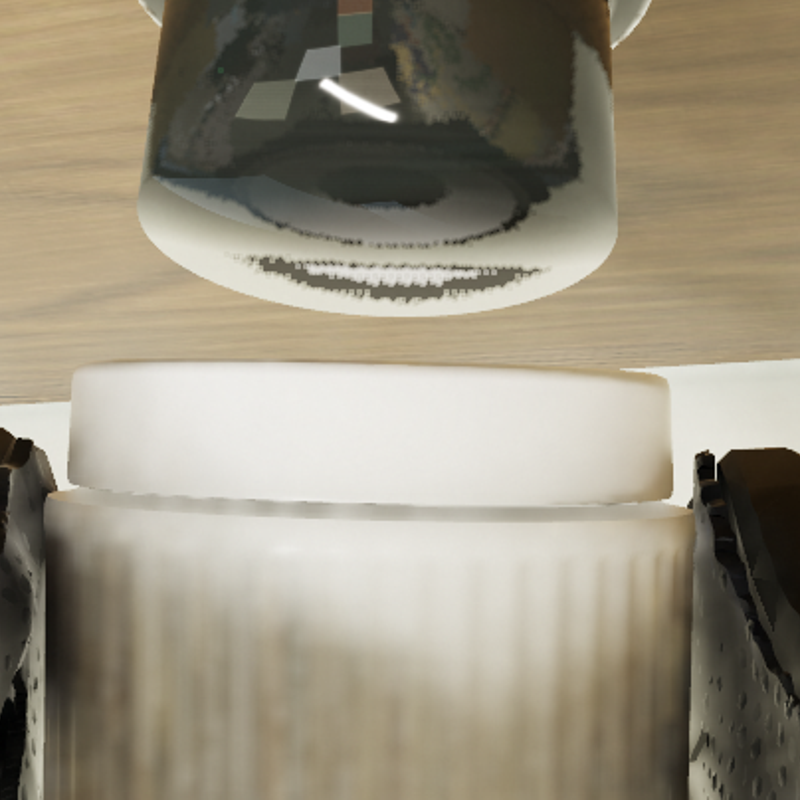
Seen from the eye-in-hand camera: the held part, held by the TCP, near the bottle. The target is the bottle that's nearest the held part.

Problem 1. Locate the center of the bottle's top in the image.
(375,231)

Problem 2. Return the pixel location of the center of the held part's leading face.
(370,369)

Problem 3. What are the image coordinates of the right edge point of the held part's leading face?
(665,376)

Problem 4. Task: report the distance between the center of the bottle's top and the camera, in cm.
7.8 cm

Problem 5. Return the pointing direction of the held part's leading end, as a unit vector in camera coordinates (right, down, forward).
[0.02, -0.97, 0.24]

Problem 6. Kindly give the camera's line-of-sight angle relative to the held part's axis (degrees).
88

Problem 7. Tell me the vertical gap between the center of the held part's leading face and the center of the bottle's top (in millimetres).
7

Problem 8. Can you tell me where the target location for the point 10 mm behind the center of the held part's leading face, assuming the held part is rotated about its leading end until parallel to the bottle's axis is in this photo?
(359,579)

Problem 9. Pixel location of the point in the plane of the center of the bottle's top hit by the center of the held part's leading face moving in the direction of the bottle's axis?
(376,245)

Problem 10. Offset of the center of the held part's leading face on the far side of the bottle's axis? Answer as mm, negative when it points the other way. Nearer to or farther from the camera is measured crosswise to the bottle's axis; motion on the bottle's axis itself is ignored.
2

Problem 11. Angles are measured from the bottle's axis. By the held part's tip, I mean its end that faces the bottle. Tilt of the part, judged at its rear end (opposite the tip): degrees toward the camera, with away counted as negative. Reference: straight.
-17°

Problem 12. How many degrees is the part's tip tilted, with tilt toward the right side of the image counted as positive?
-2°

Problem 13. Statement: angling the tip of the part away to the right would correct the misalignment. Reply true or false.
true
